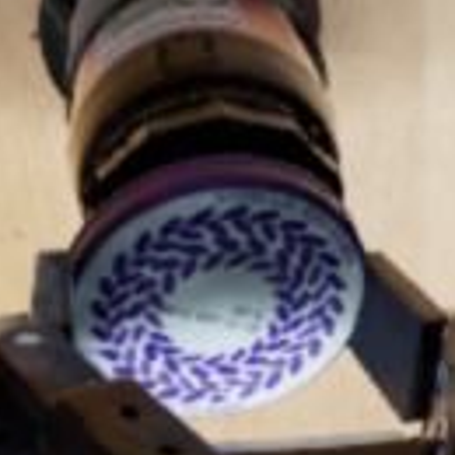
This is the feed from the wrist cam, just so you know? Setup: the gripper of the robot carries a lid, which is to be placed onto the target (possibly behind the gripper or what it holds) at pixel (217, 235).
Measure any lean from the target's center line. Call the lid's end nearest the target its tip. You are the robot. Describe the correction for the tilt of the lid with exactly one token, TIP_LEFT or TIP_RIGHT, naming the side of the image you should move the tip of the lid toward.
TIP_RIGHT
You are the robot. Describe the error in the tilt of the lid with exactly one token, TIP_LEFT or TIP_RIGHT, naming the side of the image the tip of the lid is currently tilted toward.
TIP_LEFT
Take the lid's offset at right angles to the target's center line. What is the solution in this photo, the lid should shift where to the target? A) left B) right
B
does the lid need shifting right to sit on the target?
yes
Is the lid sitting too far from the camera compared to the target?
Yes
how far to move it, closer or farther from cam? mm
closer, 5.9 mm
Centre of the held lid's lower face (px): [213, 288]
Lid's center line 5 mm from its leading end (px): [217, 302]
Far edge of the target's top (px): [230, 333]
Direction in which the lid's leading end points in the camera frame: [-0.02, -0.49, 0.87]
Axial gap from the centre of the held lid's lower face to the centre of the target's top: 10.8 mm
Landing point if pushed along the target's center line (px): [209, 258]
